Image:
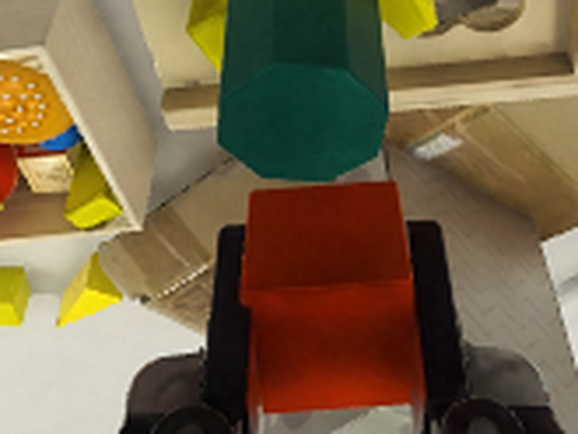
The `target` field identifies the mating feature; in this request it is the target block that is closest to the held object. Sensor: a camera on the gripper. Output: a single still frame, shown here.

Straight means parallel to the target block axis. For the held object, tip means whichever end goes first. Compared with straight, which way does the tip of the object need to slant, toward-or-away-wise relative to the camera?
Toward the camera

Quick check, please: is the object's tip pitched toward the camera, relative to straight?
No

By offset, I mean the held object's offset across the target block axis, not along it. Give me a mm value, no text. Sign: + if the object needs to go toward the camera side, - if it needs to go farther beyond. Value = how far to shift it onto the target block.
2.3

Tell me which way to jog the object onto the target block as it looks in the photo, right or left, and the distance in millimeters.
Left, 6.0 millimeters

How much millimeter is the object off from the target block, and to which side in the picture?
6.0 mm to the right

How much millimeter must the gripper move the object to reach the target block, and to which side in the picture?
6.0 mm to the left
